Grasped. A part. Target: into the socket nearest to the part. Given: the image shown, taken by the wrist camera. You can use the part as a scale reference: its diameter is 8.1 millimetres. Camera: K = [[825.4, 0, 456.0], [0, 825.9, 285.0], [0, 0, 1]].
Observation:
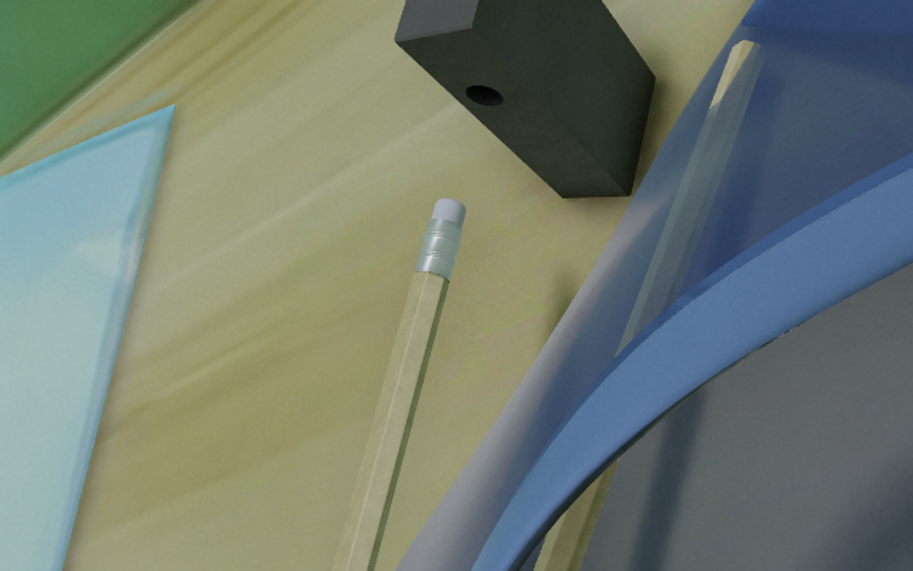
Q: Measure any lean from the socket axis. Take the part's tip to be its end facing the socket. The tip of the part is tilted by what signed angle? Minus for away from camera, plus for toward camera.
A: -4°

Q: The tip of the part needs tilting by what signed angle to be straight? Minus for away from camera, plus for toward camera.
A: +4°

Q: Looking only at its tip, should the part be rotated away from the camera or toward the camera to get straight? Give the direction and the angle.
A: Toward the camera, 4°

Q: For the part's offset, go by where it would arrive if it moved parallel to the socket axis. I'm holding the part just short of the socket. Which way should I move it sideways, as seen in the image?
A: Right.

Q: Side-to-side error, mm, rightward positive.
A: -0.7 mm

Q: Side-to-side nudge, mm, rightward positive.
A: 0.7 mm

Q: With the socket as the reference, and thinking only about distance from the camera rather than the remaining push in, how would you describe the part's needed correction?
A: Closer to the camera

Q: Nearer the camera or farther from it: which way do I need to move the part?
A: Nearer the camera.

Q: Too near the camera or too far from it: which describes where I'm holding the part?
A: Too far from it.
